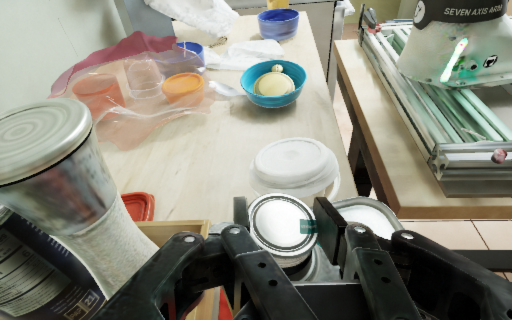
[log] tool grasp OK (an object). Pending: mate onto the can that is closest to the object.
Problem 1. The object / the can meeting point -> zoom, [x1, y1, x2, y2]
[230, 190, 360, 320]
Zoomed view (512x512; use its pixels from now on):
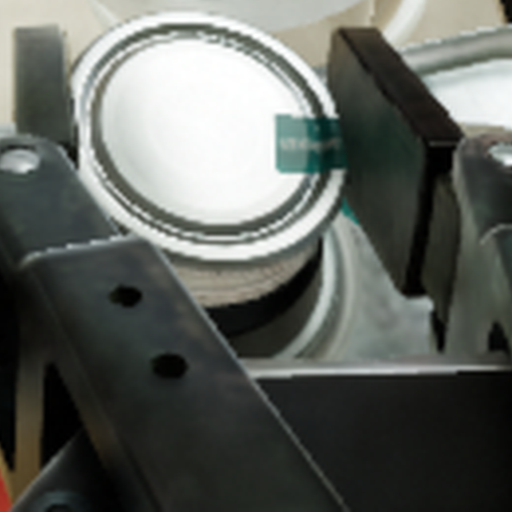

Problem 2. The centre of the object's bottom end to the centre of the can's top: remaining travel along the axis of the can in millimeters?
9.5 mm

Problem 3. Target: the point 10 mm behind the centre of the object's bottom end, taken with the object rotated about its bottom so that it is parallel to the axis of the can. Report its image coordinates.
x=186, y=135

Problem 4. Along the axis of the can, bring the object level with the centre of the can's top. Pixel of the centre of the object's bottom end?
x=189, y=206

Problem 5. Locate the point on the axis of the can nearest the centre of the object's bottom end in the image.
x=199, y=187

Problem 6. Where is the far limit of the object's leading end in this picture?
x=184, y=58

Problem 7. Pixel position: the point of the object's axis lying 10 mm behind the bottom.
x=201, y=136

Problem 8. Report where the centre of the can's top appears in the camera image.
x=200, y=219

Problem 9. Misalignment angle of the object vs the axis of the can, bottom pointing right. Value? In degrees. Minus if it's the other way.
-12

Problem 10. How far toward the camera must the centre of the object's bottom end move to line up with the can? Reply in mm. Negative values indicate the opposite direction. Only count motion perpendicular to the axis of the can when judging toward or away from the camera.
2.4

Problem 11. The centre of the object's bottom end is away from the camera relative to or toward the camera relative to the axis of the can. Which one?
Away

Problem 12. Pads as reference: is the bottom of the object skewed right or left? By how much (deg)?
3° left

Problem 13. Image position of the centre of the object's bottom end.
x=188, y=173

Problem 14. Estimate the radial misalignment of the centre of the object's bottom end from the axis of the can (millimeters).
3.0
